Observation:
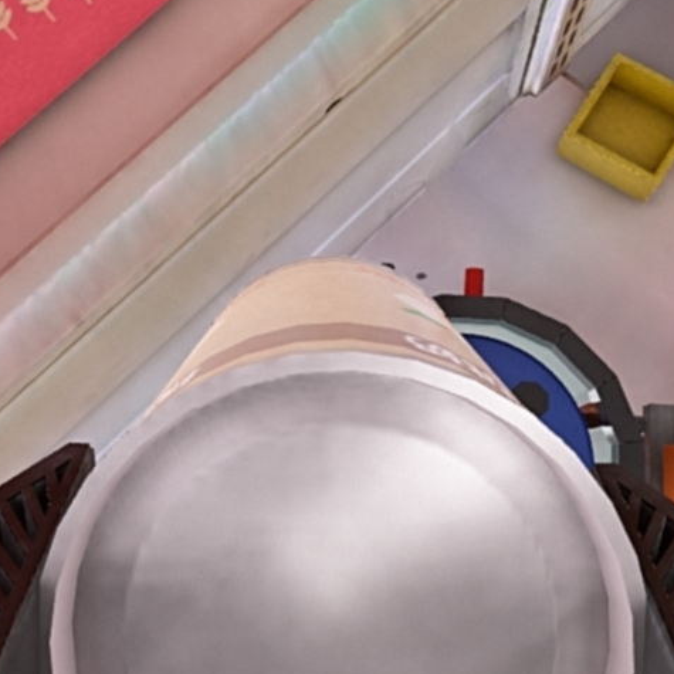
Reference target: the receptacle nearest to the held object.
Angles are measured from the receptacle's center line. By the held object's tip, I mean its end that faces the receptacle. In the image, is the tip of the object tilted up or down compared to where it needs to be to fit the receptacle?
up

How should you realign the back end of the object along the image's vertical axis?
Tilt it up

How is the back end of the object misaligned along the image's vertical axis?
Tilted down

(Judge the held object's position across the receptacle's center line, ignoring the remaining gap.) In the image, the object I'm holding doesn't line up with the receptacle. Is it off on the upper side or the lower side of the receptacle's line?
upper

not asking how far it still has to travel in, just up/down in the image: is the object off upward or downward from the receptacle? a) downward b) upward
b

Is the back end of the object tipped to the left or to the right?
right

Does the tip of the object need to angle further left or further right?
Further right

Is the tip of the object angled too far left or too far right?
Too far left

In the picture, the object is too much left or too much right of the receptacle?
Too much left

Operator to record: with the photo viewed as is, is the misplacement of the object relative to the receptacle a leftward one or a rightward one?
Leftward

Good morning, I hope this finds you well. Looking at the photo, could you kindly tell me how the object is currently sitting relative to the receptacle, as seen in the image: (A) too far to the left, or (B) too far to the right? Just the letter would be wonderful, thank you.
A
